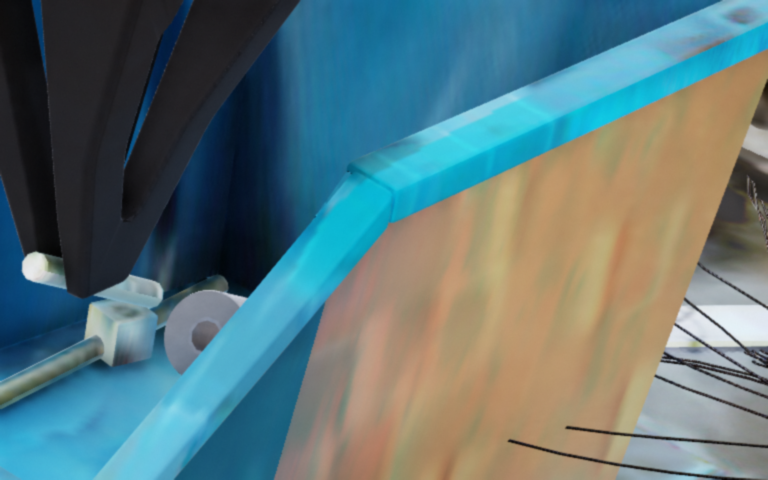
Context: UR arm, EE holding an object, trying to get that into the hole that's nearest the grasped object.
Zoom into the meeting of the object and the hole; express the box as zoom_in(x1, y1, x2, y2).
zoom_in(40, 190, 270, 420)
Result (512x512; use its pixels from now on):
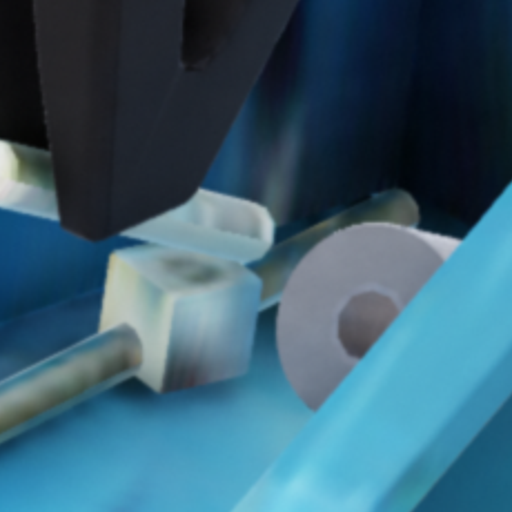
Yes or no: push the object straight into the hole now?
No. Shift the object 5.7 mm toward the bottom of the picture and 2.9 mm away from the viewer. Then push it straight in.
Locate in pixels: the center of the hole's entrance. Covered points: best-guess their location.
[369, 326]
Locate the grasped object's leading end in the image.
[249, 232]
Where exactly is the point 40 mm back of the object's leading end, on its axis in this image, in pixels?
[27, 179]
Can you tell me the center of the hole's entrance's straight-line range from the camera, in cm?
59.0 cm
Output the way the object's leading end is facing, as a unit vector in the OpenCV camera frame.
[0.36, 0.12, 0.93]
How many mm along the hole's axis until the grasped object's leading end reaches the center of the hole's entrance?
33.7 mm
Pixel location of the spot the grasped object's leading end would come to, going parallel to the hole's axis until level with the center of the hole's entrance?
[412, 269]
